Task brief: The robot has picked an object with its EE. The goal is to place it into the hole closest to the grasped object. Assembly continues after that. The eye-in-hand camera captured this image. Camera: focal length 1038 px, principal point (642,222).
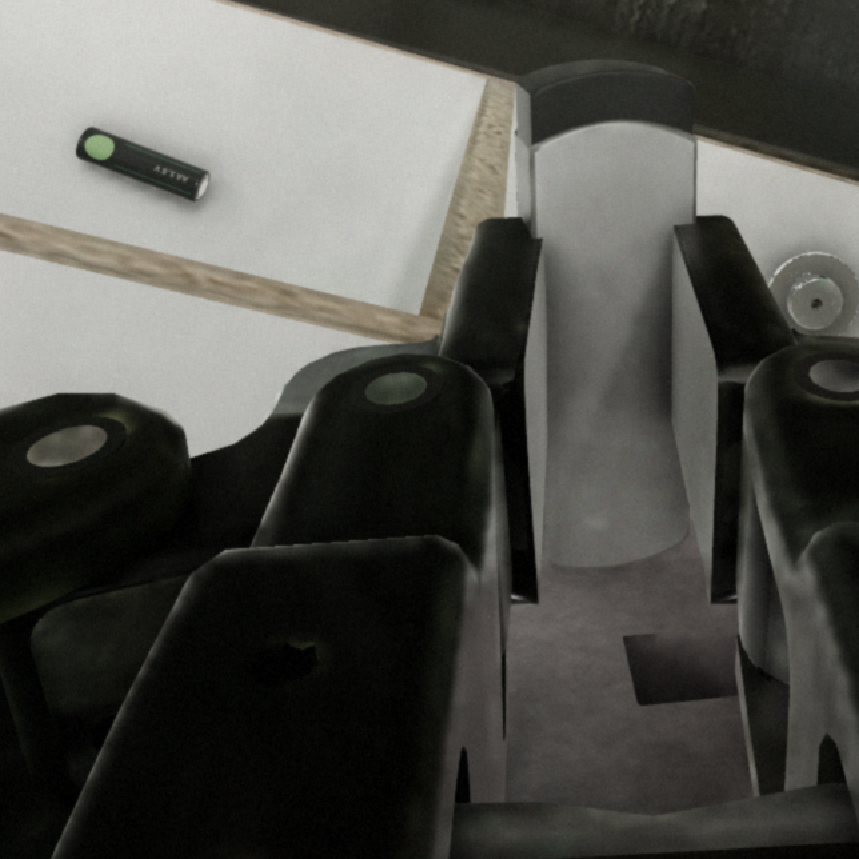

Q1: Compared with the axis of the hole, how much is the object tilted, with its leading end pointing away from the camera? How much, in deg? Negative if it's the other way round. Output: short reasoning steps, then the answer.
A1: If it were straight, the object would be seen about 58° from end-on
It's seen about 56° from end-on
Its rear end leans 58 - 56 = 2° towards the camera, so its leading end points away from the camera
Answer: 2
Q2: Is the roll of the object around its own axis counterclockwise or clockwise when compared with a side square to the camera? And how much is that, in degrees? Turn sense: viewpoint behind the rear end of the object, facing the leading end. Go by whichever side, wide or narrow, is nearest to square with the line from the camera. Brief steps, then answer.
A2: Across its leading end, its midline runs from (543,556) to (670,534)
Square to the camera, that would run from (542,546) to (673,544)
So it's rolled about 14° counterclockwise
Answer: counterclockwise, 14°
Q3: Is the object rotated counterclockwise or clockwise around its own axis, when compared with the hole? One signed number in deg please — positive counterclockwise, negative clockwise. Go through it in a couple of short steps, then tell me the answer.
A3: Across its leading end, its midline runs from (543,556) to (670,534)
Matched to the hole, that would run from (542,551) to (672,539)
So it's rolled about 7° counterclockwise
Answer: 7
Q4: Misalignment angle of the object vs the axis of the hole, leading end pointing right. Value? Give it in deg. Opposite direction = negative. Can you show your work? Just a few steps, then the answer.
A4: Leading end at (608,545)
50 mm back along its center line: (604,117)
If it were straight, that would be at (610,114)
The difference has a component of 5.5 px left
At about 9.77 px/mm, that's 5.5 / 9.77 = 0.6 mm
Its rear end leans asin(0.6 / 50) = 1° that way, so its leading end points right
Answer: 1
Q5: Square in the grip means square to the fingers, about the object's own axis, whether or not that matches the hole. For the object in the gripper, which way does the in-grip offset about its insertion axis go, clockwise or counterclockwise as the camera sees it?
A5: counterclockwise
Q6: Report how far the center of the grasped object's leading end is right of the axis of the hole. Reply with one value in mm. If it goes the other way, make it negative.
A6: -12.6
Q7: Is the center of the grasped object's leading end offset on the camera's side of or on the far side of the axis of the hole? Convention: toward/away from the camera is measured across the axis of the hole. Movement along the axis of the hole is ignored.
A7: far side
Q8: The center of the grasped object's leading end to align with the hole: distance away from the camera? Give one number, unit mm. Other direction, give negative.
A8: -7.6
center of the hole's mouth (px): (717,660)
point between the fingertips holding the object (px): (605,301)
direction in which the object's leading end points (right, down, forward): [0.00, 0.96, 0.29]
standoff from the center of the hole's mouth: 9.2 mm
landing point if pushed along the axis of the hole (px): (607,614)
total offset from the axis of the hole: 14.7 mm
